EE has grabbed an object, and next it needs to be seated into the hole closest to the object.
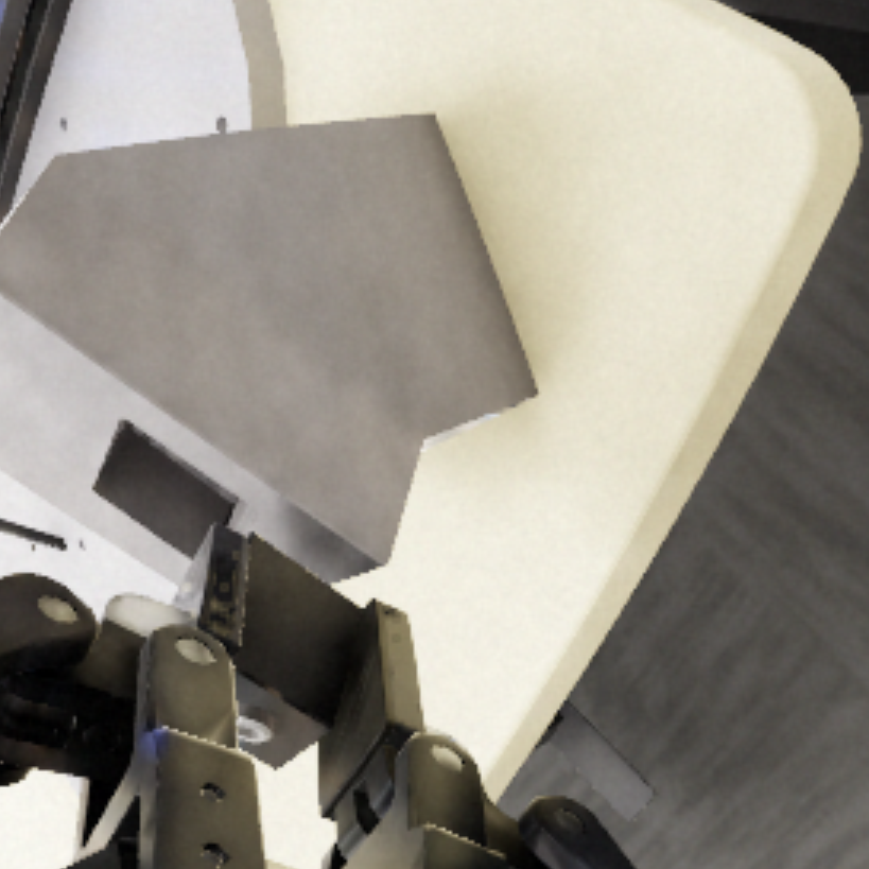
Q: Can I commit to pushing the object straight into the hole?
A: No. Swing the object's tail end 7° to the far side, pivoting on its leading end. Shift the object 26.0 mm left. Then guide it straight in.
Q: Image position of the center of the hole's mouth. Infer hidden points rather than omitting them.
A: (168, 501)
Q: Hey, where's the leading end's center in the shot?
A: (282, 600)
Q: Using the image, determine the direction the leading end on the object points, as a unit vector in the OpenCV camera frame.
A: [0.24, -0.70, 0.67]
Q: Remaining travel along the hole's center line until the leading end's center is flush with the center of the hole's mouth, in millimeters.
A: 10.2 mm
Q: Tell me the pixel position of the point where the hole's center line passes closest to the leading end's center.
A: (148, 546)
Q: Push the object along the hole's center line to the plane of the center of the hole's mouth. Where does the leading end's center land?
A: (299, 553)
